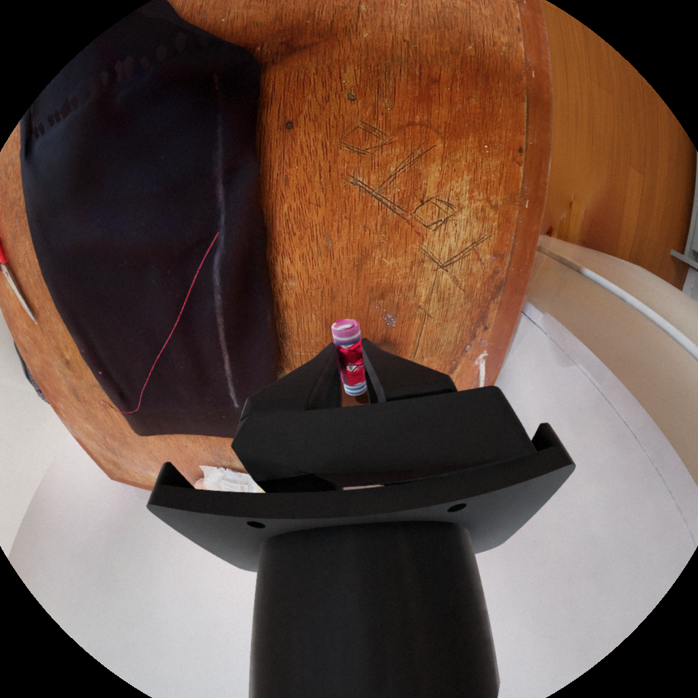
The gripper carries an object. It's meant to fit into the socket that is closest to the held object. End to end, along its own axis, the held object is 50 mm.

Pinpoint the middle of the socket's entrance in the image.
(366, 396)

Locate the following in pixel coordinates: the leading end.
(355, 388)

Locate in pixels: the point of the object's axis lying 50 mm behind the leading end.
(345, 324)

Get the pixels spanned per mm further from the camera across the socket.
1.1

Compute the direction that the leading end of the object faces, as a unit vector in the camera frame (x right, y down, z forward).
[0.12, 0.70, 0.70]

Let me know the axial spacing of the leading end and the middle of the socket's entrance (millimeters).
8.6 mm

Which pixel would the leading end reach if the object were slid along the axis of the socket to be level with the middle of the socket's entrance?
(357, 398)

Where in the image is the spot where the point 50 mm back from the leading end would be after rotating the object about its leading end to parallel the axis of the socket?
(342, 314)

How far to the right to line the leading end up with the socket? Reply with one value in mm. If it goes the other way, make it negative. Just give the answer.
5.8

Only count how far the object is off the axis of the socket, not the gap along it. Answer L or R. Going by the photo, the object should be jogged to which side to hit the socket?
R

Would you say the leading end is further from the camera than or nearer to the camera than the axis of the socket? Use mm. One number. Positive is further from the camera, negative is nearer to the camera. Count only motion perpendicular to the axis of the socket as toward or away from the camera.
-0.6

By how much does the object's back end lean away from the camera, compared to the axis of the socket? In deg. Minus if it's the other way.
-11

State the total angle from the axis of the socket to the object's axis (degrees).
11°
